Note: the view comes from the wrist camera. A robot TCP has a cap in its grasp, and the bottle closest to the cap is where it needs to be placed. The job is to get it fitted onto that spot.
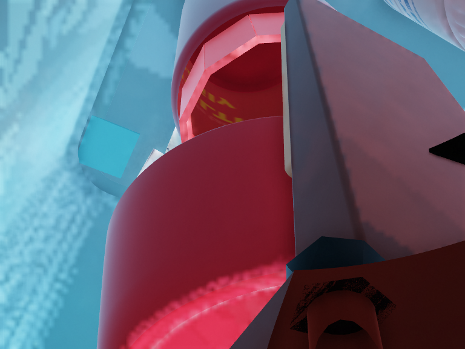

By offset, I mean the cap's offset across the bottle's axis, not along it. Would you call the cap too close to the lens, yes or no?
No

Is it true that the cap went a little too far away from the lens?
Yes

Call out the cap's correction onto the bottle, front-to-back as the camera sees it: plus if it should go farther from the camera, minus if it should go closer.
-3 mm

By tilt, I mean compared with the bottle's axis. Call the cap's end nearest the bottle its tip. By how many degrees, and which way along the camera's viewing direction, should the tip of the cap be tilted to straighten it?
13° away from the camera

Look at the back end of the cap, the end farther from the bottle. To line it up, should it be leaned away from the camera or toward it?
Toward it

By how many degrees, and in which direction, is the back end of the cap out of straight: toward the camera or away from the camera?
13°, away from the camera

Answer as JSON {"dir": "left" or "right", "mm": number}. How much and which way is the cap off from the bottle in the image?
{"dir": "left", "mm": 8}

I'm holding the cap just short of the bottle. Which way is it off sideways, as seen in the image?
Left.

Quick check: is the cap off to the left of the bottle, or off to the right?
It's off to the left.
